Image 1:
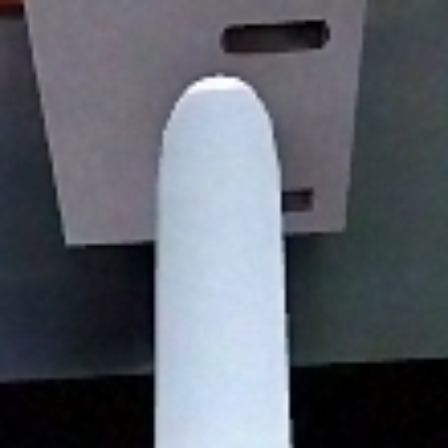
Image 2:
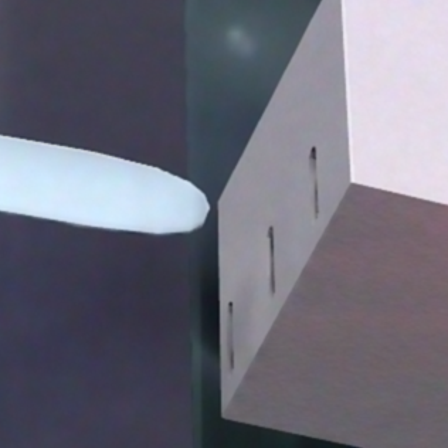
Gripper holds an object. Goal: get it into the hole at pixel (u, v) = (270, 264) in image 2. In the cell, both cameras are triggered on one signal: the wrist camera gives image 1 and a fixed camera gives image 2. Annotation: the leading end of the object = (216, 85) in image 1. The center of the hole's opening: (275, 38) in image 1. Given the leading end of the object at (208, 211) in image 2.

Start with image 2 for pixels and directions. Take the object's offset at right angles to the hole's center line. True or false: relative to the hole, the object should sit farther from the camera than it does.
False
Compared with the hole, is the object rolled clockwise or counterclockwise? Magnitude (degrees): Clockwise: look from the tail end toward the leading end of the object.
counterclockwise, 1.4°
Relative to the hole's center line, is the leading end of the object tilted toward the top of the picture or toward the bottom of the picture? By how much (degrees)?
up, 3.1°
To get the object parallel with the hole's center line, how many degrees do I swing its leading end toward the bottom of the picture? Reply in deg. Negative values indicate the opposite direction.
3.1
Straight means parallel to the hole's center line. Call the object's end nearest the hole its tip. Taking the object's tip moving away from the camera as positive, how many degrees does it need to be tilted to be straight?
2.8°
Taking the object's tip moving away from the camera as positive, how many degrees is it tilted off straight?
-2.8°
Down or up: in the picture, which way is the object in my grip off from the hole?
up
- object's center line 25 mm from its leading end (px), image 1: (218, 188)
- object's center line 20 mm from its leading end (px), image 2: (110, 194)
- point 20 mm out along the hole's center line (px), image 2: (175, 243)
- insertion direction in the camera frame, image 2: [0.94, 0.22, 0.27]
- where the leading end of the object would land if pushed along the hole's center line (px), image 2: (269, 225)
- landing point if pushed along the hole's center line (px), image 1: (216, 42)
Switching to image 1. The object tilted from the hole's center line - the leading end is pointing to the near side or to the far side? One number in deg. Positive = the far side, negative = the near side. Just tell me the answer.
-4.1
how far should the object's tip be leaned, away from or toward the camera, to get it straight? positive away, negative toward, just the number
+4.1°
